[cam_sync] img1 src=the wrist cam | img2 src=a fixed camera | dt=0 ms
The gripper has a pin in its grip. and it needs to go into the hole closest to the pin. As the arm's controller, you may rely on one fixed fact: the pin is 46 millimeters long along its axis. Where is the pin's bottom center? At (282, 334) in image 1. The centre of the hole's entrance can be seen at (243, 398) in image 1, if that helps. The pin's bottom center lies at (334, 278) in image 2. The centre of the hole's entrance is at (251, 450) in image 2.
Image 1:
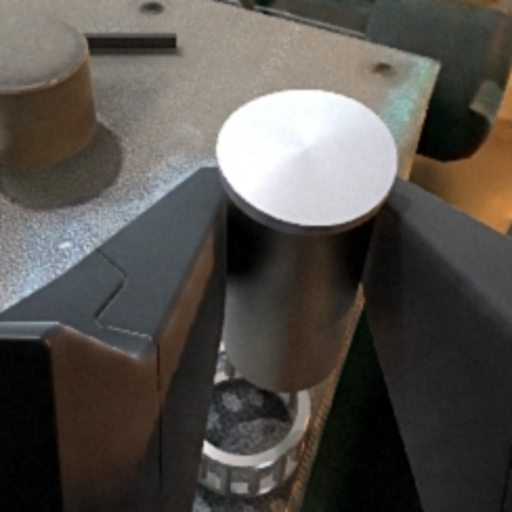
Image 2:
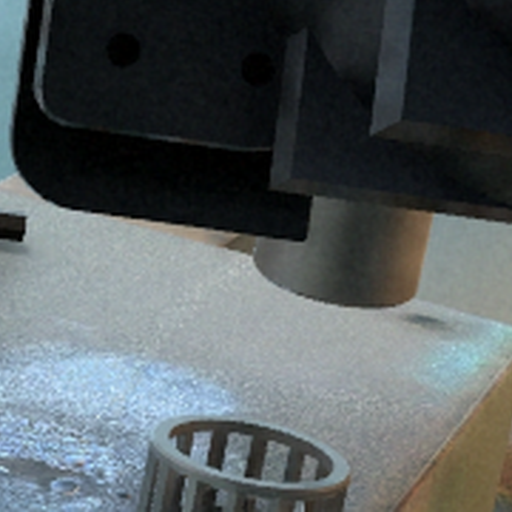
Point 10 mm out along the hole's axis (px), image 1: (245, 370)
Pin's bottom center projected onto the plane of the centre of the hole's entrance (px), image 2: (296, 459)
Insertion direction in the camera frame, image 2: [-0.17, 0.96, 0.22]
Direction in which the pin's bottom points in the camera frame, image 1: [-0.02, 0.73, 0.68]
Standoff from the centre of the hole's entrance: 23 mm
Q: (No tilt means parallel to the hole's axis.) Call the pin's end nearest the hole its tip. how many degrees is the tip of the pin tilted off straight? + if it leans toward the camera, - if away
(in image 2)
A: -3°
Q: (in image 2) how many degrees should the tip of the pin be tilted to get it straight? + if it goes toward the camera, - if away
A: +3°
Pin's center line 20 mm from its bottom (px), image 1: (291, 266)
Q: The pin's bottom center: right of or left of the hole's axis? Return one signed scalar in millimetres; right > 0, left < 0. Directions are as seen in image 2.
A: 6
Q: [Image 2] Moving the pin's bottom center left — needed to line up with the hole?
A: Yes
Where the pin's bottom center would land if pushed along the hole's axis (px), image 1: (273, 402)
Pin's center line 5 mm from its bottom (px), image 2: (342, 239)
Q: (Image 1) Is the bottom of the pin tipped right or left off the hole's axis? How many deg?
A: 0°
